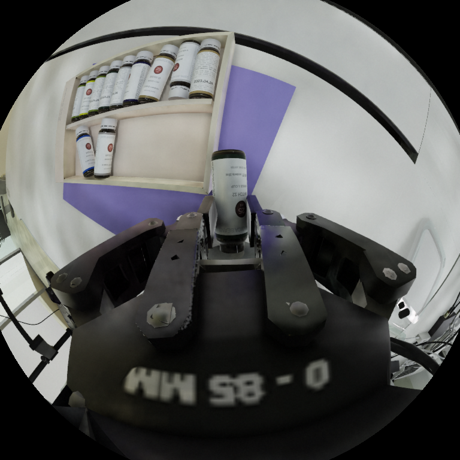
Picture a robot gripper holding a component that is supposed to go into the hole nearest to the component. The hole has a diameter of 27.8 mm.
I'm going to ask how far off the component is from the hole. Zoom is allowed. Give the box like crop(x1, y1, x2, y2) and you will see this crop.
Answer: crop(130, 100, 320, 290)
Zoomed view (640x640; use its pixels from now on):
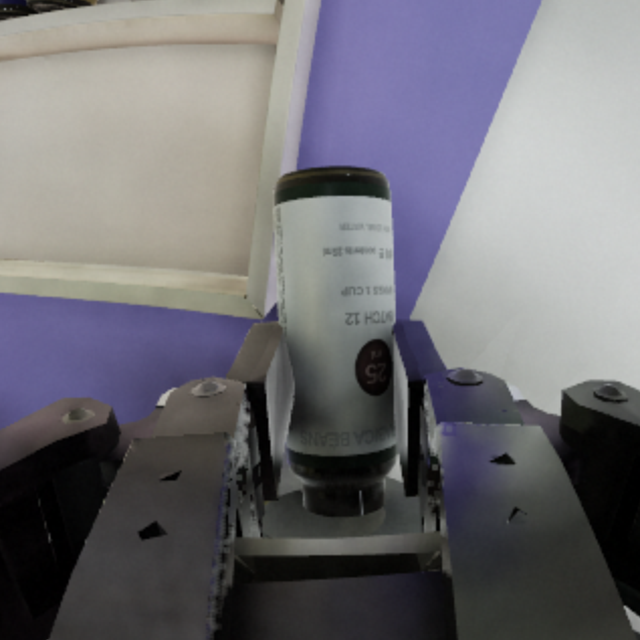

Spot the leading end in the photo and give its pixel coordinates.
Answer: (344, 502)

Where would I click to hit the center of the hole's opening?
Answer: (321, 514)

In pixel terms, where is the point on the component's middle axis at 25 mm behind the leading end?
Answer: (339, 390)

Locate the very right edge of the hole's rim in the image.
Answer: (384, 510)

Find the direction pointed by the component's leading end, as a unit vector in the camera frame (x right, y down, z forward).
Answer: [0.04, 0.97, 0.25]

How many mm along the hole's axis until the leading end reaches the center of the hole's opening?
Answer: 1.1 mm

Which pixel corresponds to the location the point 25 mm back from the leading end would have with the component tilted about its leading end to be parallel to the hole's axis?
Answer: (339, 393)

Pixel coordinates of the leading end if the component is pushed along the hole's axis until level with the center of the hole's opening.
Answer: (344, 506)

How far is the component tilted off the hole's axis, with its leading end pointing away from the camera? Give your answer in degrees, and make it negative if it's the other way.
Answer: -6

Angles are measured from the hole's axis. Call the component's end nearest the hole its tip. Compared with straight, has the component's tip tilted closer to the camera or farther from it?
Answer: Closer to the camera.

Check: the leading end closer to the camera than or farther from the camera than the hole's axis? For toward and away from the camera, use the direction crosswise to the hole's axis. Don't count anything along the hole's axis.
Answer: farther

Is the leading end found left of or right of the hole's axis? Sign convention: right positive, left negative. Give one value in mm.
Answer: 5.2

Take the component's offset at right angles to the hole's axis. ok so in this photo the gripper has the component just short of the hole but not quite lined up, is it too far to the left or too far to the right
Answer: too far to the right
